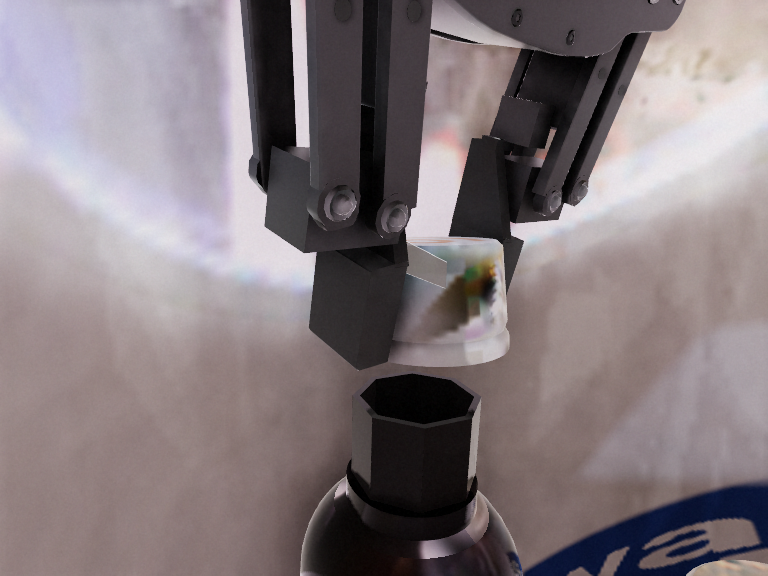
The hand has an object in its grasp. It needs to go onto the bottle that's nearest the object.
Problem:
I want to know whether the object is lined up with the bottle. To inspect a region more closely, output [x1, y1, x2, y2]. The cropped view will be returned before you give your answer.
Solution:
[250, 230, 560, 540]
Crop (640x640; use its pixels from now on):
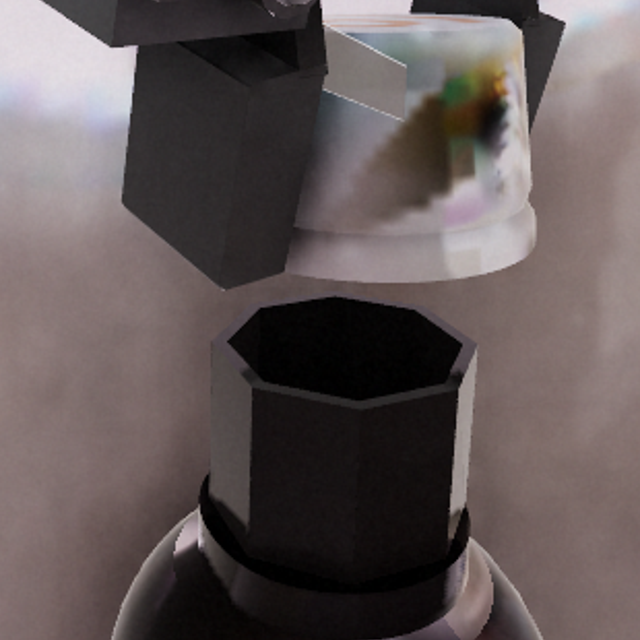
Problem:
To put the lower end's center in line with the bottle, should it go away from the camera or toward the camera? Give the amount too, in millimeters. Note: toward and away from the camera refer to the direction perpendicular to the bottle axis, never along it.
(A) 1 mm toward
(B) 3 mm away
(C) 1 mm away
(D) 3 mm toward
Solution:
D
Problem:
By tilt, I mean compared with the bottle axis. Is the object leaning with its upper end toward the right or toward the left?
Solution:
Its upper end is leaning toward the left.
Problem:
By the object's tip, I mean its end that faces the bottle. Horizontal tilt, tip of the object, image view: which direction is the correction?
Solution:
Left
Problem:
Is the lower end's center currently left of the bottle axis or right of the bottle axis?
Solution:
right
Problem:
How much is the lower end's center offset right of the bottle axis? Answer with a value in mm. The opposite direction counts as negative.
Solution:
2
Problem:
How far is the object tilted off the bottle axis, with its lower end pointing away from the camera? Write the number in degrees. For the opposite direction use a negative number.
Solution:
-3
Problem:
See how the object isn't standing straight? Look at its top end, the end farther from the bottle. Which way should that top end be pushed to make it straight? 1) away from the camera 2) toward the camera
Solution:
2
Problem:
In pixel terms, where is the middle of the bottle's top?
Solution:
(346, 342)
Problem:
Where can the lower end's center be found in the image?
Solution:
(371, 234)
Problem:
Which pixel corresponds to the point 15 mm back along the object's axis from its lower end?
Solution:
(370, 84)
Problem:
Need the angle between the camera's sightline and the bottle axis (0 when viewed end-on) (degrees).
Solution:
65
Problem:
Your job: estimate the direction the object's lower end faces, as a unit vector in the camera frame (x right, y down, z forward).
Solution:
[0.03, 0.99, 0.17]
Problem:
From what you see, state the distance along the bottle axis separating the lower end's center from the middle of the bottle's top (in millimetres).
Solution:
11
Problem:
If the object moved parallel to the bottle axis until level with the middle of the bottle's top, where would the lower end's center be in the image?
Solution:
(367, 332)
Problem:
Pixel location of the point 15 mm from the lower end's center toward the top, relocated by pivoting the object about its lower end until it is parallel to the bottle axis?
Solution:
(378, 85)
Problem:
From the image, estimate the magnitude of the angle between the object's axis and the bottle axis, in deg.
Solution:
4
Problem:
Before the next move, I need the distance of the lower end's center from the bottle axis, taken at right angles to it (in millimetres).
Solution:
3
